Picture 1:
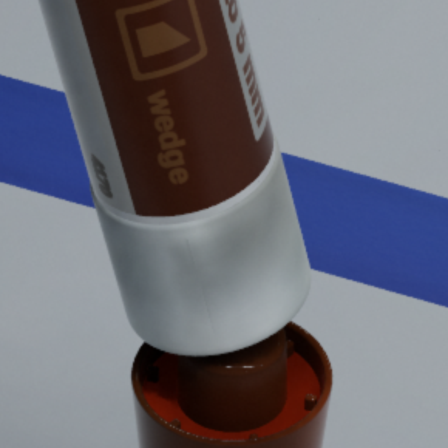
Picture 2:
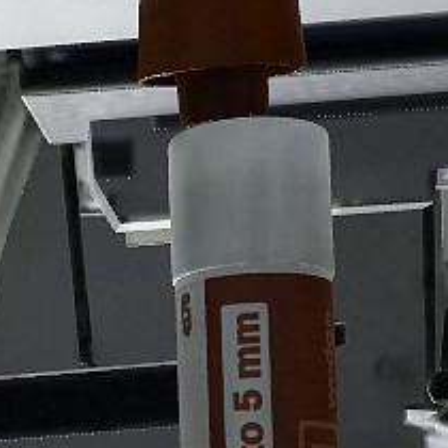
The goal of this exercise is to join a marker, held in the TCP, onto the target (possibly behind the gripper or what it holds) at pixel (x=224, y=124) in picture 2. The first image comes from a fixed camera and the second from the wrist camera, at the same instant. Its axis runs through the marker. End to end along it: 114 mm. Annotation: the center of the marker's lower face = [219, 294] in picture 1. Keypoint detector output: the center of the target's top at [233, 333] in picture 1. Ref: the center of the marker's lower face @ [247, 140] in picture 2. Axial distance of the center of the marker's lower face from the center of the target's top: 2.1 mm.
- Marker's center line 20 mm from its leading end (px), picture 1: [174, 130]
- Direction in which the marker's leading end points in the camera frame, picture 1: [0.16, 0.76, 0.63]
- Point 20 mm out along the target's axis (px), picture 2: [234, 301]
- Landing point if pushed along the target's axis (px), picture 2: [246, 121]
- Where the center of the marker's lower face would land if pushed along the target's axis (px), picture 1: [219, 311]

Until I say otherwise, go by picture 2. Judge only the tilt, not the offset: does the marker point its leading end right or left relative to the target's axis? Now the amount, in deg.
1 deg right

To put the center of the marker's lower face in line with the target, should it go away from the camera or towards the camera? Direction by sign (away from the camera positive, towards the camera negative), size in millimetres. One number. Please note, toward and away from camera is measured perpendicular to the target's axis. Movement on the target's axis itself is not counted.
2.2

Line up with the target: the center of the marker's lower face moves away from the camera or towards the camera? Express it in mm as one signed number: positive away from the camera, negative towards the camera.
2.2

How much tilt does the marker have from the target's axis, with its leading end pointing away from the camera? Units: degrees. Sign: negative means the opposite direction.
13

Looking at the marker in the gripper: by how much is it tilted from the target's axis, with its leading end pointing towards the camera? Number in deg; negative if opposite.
-13
